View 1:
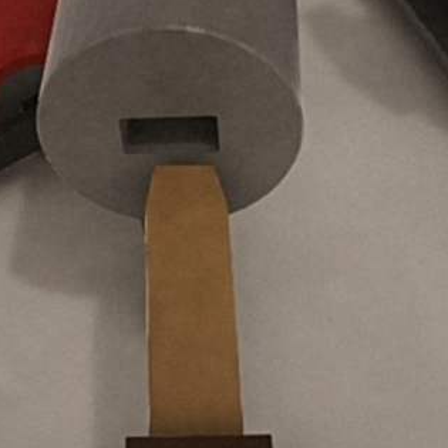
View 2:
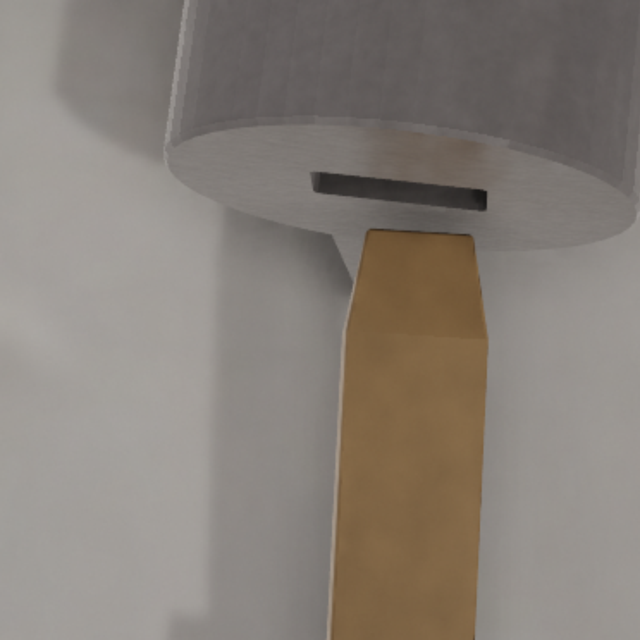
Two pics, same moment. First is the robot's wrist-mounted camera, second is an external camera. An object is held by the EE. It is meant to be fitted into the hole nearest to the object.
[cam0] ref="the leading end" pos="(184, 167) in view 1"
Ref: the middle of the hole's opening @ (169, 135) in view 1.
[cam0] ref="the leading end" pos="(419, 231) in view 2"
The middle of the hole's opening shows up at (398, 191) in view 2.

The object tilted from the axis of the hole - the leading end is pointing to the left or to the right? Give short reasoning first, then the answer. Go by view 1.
Leading end at (184, 167)
30 mm back along its center line: (191, 344)
If it were straight, that would be at (175, 328)
The difference has a component of 17.3 px to the right
At about 7.45 px/mm, that's 17.3 / 7.45 = 2.3 mm
Its back end leans asin(2.3 / 30) = 4° that way, so its leading end points to the left
Final answer: left
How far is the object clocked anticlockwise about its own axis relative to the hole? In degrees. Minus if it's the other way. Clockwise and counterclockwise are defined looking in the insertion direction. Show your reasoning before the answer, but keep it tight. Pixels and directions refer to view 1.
Across its leading end, its midline runs from (153, 167) to (215, 167)
Matched to the hole, that would run from (153, 170) to (215, 165)
So it's rolled about 6° clockwise
Final answer: -6
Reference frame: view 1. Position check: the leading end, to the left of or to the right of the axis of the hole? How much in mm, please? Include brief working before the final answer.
Leading end at (184, 167), hole at (169, 135)
Gap along the axis ≈ 2.2 mm
Pushed straight in, it lands at (184, 157)
Its miss has a component of 16.4 px to the right
Scale that way ≈ 6.58 px/mm
Offset = 16.4 / 6.58 = 2.5 mm
Final answer: right, 2.5 mm
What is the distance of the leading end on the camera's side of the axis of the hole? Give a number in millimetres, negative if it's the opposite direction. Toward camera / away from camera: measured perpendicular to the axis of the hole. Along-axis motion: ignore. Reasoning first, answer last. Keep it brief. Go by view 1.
View 1: leading end at (184, 167), hole at (169, 135)
View 2: leading end at (419, 231), hole at (398, 191)
Let g be the gap along the axis, d the offset away from view 1's camera, and s the offset to the right in view 1
s ≈ 2.5 mm
In view 1 it looks 4.7 mm out along the axis: 0.69 g + 0.73 d - 0.01 s = 4.7
In view 2 it looks 3.2 mm out along the axis: 0.97 g + 0.24 d + 0.02 s = 3.2
Solving: g = 2.1 mm, d = 4.4 mm
Final answer: -4.4
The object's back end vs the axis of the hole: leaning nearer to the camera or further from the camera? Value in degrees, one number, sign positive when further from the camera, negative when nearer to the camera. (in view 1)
7
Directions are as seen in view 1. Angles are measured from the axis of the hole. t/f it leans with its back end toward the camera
false
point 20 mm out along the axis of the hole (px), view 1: (162, 236)
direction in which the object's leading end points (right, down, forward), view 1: [-0.03, -0.83, 0.56]
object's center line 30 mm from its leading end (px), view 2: (402, 585)
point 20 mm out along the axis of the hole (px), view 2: (371, 423)
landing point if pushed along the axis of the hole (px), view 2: (422, 207)
